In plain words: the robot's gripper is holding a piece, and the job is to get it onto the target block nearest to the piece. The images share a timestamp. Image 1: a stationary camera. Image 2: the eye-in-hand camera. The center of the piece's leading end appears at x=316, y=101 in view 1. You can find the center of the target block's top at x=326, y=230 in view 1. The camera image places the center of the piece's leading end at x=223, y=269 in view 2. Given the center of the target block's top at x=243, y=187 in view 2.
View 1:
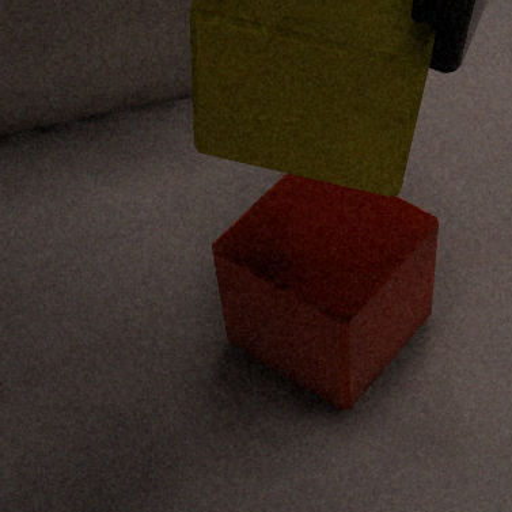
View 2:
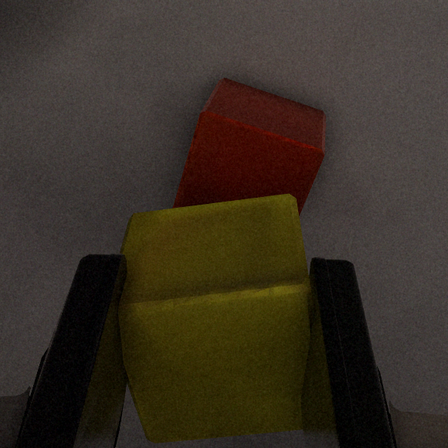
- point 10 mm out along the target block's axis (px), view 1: x=325, y=191
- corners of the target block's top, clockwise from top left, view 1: x=205, y=245, x=309, y=146, x=443, y=216, x=346, y=326
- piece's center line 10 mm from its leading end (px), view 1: x=321, y=54
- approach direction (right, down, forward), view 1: [-0.05, 0.59, 0.81]
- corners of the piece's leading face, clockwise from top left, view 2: x=128, y=211, x=296, y=190, x=309, y=320, x=162, y=336
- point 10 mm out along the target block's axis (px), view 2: x=238, y=206
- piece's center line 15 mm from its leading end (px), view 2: x=222, y=320
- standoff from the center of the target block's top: 32 mm
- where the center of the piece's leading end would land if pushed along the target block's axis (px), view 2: x=244, y=196
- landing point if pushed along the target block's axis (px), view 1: x=323, y=240
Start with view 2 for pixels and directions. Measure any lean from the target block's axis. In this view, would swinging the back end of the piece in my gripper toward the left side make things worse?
No
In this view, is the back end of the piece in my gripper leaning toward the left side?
No
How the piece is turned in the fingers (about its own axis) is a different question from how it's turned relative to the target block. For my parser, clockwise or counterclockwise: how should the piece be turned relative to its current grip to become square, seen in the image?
clockwise
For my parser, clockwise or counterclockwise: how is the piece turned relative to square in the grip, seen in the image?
counterclockwise
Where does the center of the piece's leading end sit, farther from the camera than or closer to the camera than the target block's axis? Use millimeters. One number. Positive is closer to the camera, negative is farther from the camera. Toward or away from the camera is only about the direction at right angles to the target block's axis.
-2
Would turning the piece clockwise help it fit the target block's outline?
Yes.
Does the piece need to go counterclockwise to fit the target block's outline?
No
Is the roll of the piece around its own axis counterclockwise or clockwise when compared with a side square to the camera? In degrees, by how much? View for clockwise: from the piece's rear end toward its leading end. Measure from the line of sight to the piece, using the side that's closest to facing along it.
9.7 degrees counterclockwise
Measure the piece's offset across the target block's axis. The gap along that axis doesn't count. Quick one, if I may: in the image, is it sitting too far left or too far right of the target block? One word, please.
right
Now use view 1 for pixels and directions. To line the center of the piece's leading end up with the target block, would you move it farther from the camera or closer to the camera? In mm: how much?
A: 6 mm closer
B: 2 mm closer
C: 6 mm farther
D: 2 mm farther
D
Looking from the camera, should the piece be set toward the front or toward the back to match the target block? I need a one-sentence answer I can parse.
It should be set toward the back.
